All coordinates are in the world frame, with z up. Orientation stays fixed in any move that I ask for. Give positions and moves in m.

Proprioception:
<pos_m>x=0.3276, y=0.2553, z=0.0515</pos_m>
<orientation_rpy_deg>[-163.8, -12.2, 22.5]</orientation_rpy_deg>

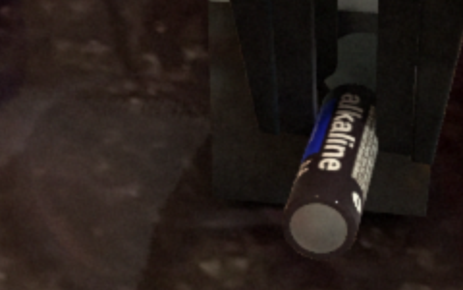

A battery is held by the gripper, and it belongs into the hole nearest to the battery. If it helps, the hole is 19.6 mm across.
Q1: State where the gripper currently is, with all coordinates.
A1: x=0.3276, y=0.2553, z=0.0515
